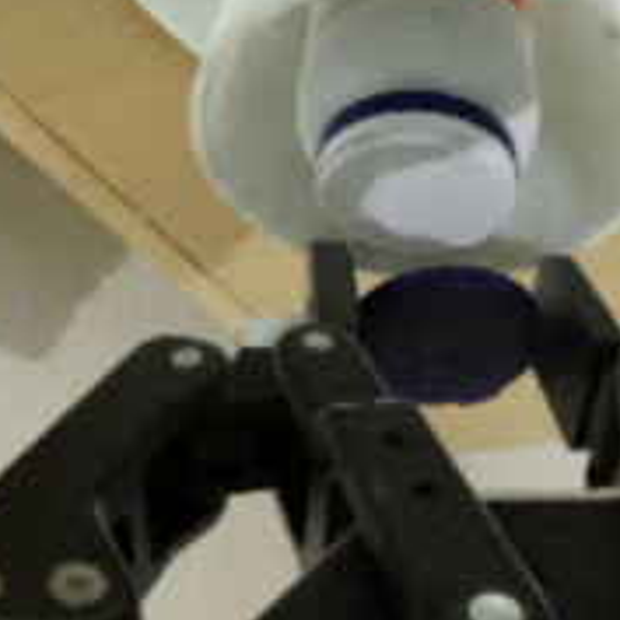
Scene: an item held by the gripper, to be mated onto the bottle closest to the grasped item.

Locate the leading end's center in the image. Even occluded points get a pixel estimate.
(443, 334)
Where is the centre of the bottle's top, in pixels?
(414, 205)
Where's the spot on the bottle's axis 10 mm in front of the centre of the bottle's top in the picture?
(413, 250)
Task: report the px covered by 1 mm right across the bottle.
5.4
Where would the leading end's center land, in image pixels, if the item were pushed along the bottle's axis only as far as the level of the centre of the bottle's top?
(444, 256)
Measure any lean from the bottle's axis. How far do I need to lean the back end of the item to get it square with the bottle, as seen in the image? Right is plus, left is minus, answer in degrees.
-6°
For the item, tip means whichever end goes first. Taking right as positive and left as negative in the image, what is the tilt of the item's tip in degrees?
-6°
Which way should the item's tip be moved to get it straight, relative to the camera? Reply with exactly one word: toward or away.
toward
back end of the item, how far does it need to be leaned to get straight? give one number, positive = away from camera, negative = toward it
+9°
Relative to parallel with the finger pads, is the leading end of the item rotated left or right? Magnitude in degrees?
Hard to tell from this view: somewhere between 29° left and 5° right. I'd look again from closer, or from another side.
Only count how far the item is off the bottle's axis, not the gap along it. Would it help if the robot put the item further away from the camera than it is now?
No
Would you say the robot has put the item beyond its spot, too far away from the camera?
Yes
